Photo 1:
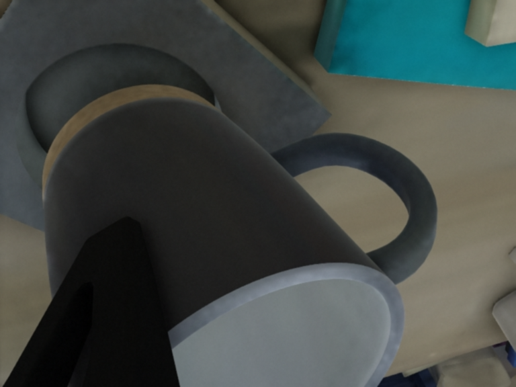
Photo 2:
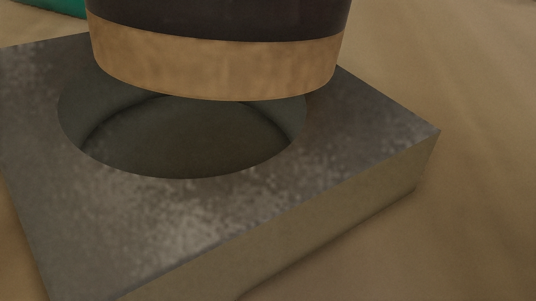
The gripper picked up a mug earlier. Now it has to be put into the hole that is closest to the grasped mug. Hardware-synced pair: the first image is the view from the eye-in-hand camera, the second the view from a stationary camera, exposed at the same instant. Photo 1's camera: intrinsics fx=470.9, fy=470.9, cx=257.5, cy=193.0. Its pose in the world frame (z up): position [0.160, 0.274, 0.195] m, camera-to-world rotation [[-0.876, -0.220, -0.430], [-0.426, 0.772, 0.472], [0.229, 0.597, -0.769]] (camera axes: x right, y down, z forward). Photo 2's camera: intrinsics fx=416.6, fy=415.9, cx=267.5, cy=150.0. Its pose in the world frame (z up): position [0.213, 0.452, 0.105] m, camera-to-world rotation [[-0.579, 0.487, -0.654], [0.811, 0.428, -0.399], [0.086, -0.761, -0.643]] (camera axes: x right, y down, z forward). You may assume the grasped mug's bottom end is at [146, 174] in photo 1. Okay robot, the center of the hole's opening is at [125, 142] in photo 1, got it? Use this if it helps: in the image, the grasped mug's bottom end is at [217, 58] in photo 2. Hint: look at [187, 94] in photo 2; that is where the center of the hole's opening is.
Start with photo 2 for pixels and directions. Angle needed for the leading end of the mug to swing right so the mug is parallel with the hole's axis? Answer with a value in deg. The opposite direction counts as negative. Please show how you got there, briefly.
Leading end at [217, 58]
10 mm back along its center line: [219, 26]
If it were straight, that would be at [218, 28]
The difference has a component of 1.2 px right
At about 3.28 px/mm, that's 1.2 / 3.28 = 0.4 mm
Its rear end leans asin(0.4 / 10) = 2° that way, so its leading end points left
Answer: 2

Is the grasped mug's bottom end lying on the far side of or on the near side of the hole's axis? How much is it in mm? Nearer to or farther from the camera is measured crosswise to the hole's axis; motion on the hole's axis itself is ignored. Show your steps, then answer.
Photo 2: leading end at [217, 58], hole at [187, 94]
Photo 1: leading end at [146, 174], hole at [125, 142]
Let g be the gap along the axis, d the offset away from photo 2's camera, and s the offset to the right in photo 2
s ≈ 9.9 mm
In photo 2 it looks 11.3 mm out along the axis: 0.84 g + 0.54 d - 0.02 s = 11.3
In photo 1 it looks 7.2 mm across the axis (right is positive): 0.9 d + 0.43 s = 7.2
Solving: g = 11.6 mm, d = 3.3 mm
Answer: Far side, 3.3 mm

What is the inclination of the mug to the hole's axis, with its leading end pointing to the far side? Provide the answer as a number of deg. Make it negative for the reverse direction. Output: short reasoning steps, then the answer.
Leading end at [217, 58]
10 mm back along its center line: [219, 26]
If it were straight, that would be at [218, 28]
The difference has a component of 2.8 px to the far side
At about 1.4 px/mm, that's 2.8 / 1.4 = 2.0 mm
Its rear end leans asin(2.0 / 10) = 12° that way, so its leading end points to the near side
Answer: -12
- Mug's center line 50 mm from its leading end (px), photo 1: [186, 257]
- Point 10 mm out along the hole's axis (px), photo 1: [126, 156]
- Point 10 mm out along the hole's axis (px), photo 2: [186, 67]
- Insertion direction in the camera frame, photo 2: [-0.09, 0.76, 0.64]
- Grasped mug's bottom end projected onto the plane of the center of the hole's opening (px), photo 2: [217, 89]
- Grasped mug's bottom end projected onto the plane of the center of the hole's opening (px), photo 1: [144, 158]
